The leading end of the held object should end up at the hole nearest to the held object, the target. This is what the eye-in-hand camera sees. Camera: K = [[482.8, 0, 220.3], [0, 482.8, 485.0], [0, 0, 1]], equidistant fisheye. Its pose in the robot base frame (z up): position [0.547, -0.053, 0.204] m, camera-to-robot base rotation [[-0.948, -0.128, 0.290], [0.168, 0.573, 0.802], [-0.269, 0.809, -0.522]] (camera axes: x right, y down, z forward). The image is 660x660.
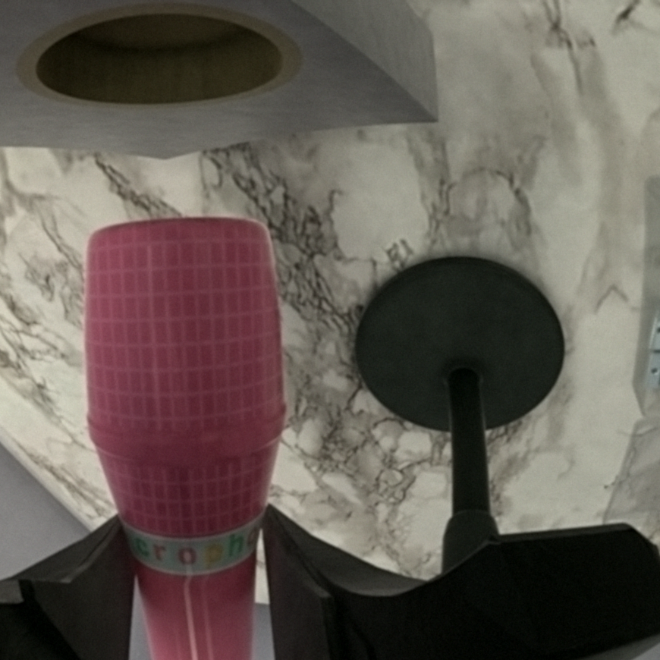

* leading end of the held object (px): [177, 222]
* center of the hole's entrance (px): [159, 68]
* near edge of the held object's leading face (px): [179, 215]
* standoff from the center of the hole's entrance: 28.6 mm
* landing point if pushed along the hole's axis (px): [175, 103]
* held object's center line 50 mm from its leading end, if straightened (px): [184, 434]

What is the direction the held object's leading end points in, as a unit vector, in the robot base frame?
[0.00, -0.88, -0.47]

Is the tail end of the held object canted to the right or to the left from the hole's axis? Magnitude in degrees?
right, 1°

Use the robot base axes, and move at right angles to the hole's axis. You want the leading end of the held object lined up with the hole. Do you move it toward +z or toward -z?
+z

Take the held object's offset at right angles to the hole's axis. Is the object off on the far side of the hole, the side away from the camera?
Yes

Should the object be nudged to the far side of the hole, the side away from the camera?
No

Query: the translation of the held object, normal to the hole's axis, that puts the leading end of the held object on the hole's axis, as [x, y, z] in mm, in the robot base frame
[-5.9, -10.4, 18.3]

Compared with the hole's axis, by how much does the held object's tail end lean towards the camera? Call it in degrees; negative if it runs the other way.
-1

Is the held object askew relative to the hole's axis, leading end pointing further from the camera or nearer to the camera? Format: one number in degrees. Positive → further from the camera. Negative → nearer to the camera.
-1
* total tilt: 2°
